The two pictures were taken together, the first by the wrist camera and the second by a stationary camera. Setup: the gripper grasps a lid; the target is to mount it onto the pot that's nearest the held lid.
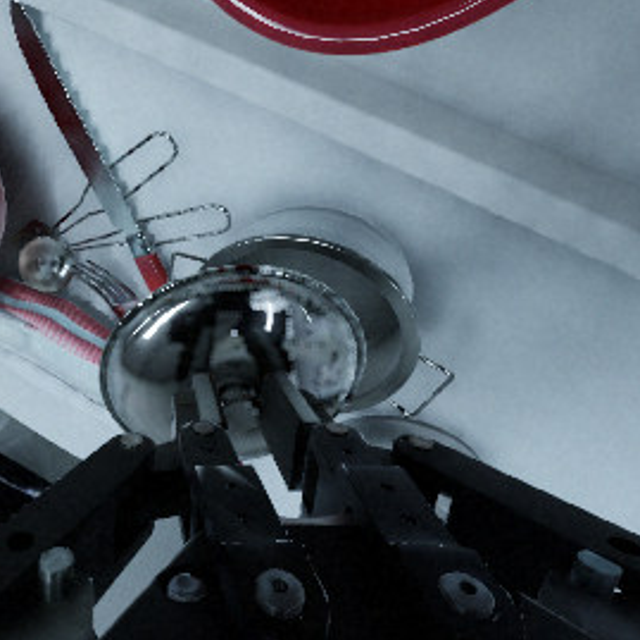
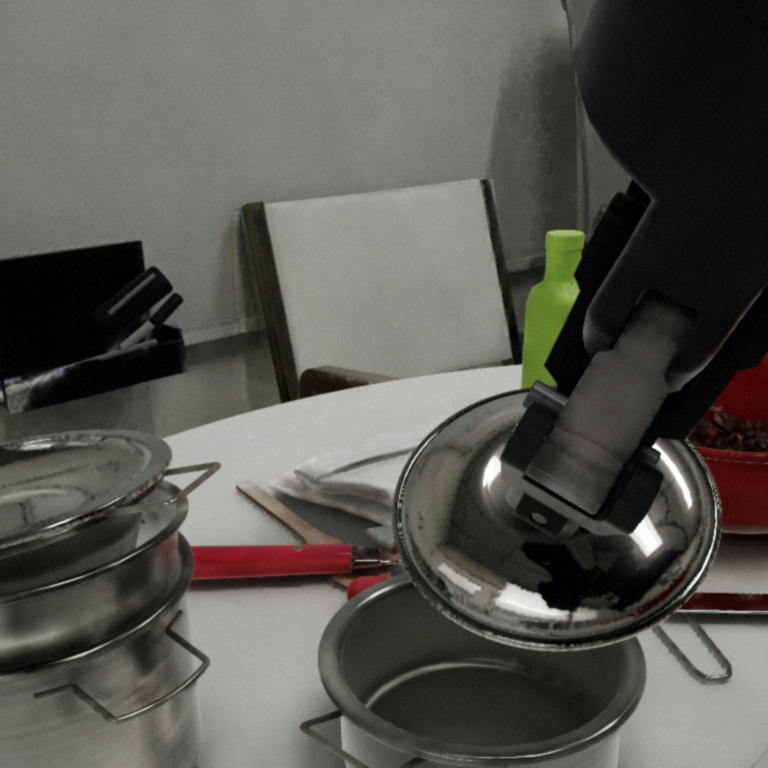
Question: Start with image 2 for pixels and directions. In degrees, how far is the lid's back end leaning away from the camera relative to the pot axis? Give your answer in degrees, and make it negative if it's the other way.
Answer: -27

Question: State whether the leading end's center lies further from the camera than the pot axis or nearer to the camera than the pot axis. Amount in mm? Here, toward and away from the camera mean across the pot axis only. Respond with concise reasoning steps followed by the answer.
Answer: Image 2: leading end at (550, 505), pot at (479, 644)
Image 1: leading end at (229, 377), pot at (291, 338)
Let g be the gap along the axis, d the offset away from image 2's camera, and s the offset to the right in image 2
s ≈ 20.3 mm
In image 2 it looks 40.5 mm out along the axis: 0.82 g + 0.57 d - 0.02 s = 40.5
In image 1 it looks -14.9 mm across the axis (right is positive): -0.87 d - 0.49 s = -14.9
Solving: g = 45.9 mm, d = 5.7 mm
=> 5.7 mm further

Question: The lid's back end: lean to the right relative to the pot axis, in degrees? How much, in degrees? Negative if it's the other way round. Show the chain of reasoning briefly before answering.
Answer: Leading end at (550, 505)
10 mm back along its center line: (549, 484)
If it were straight, that would be at (552, 475)
The difference has a component of 2.6 px to the left
At about 3.5 px/mm, that's 2.6 / 3.5 = 0.7 mm
Its back end leans asin(0.7 / 10) = 4° that way, so its leading end points to the right
=> -4
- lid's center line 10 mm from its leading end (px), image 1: (233, 397)
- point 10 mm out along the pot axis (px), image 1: (284, 353)
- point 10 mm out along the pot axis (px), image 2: (479, 617)
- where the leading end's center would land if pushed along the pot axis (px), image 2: (545, 638)
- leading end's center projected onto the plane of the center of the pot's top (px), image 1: (266, 301)
